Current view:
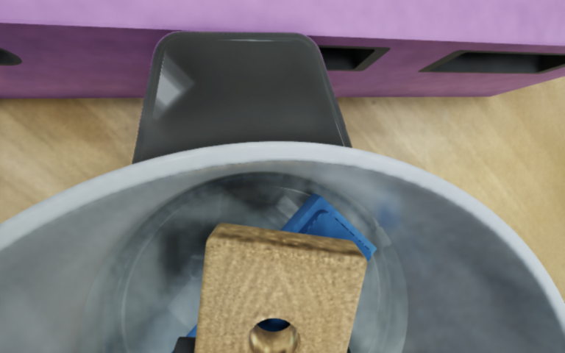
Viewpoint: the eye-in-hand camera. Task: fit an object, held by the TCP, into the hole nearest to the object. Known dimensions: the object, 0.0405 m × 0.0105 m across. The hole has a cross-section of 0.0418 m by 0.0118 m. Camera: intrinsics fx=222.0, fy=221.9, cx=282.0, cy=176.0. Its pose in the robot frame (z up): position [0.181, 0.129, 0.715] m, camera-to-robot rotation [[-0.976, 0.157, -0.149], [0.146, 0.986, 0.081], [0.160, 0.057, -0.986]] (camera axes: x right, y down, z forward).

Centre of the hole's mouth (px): (287, 58)
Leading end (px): (288, 238)
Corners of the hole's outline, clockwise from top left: (196, 43), (376, 49), (353, 69), (206, 67)
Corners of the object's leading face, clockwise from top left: (217, 220), (355, 239), (369, 258), (206, 236)
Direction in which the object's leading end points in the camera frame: [0.15, -0.98, -0.15]
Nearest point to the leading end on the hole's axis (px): (295, 237)
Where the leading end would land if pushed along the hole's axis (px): (279, 58)
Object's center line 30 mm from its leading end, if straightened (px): (293, 344)
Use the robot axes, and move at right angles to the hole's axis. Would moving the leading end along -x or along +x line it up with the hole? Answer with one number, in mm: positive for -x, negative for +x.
2.1
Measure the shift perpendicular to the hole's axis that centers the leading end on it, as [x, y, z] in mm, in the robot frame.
[-2.1, 0.2, 0.0]
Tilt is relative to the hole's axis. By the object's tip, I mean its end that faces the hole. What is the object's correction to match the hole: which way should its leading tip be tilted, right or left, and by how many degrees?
Left, 11.8 degrees
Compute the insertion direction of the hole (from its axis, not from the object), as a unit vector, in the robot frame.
[-0.10, -1.00, 0.00]
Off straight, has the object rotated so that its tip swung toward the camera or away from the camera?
Toward the camera
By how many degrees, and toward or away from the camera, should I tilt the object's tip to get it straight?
4.7 degrees, away from the camera.
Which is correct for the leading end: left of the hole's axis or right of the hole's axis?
Left
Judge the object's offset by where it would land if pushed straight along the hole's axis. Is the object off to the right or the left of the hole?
It's off to the left.
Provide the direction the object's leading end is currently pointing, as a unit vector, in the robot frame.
[-0.28, -0.95, 0.12]
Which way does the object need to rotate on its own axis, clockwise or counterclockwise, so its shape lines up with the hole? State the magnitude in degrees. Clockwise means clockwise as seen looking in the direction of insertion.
Clockwise, 7.3°
